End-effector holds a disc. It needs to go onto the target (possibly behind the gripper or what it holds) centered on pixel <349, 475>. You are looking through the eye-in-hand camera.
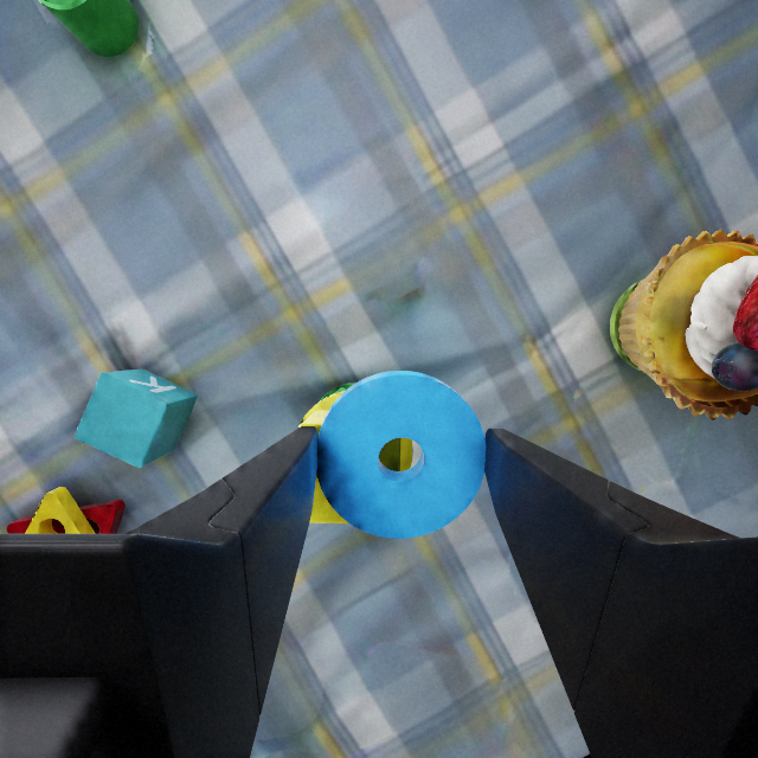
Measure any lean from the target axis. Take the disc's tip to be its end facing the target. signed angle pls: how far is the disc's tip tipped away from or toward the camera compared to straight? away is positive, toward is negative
-6°
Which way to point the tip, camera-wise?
Away from the camera.
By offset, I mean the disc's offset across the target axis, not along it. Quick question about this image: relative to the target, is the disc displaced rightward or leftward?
It's displaced rightward.
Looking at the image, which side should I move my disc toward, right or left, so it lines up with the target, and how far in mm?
Left, 13 mm
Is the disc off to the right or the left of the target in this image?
The right
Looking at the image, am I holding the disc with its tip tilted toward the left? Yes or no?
Yes
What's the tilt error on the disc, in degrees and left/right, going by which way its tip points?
3° left
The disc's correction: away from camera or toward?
Away from the camera.
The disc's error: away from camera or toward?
Toward the camera.
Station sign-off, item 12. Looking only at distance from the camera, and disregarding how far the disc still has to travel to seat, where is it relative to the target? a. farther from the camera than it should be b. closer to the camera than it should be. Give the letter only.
b
